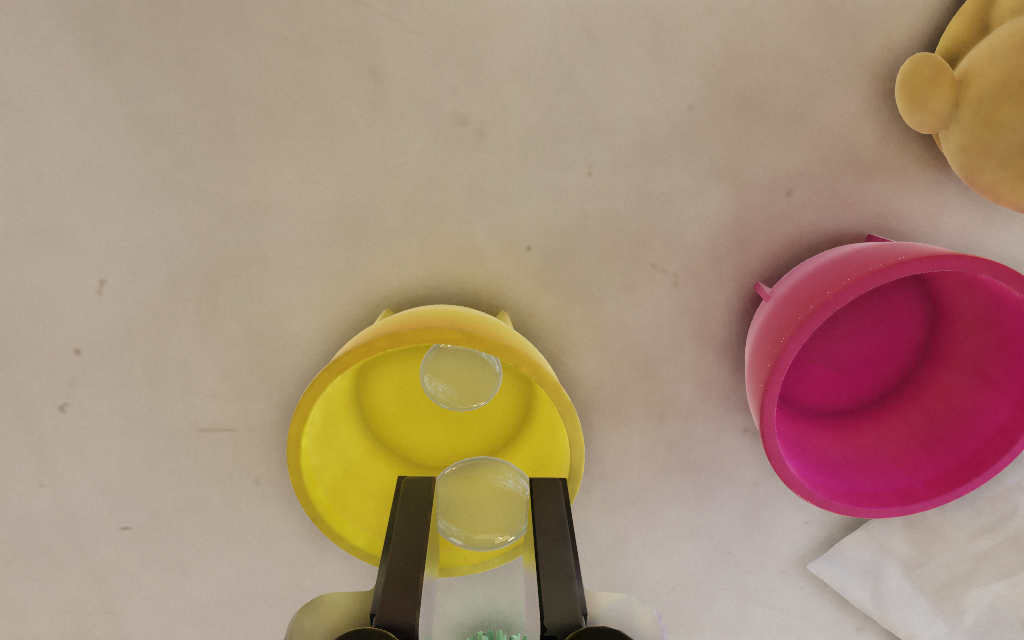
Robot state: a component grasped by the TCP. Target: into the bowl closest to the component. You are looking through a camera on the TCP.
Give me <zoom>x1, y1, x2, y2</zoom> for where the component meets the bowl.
<zoom>240, 90, 790, 640</zoom>
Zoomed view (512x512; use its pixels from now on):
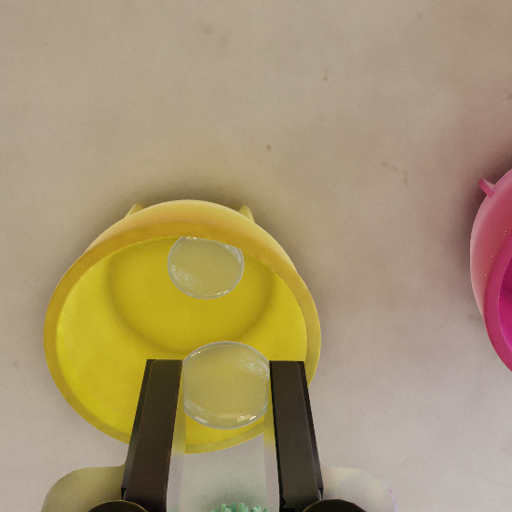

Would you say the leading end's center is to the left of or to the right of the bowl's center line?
right

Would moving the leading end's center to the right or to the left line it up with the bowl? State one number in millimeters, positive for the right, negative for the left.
-9

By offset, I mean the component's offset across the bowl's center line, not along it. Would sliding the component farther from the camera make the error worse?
Yes

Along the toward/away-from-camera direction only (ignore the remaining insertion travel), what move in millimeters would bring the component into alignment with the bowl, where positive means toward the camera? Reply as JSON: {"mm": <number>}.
{"mm": 2}

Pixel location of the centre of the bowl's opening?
(183, 349)

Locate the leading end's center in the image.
(226, 376)

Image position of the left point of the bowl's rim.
(56, 344)

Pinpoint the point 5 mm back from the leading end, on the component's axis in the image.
(225, 392)

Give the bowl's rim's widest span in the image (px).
250 px

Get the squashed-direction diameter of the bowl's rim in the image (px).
207 px

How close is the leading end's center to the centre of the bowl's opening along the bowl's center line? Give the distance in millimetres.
6 mm

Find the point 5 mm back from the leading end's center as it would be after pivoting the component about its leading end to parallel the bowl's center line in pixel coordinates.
(226, 392)

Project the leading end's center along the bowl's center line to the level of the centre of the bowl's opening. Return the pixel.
(226, 359)
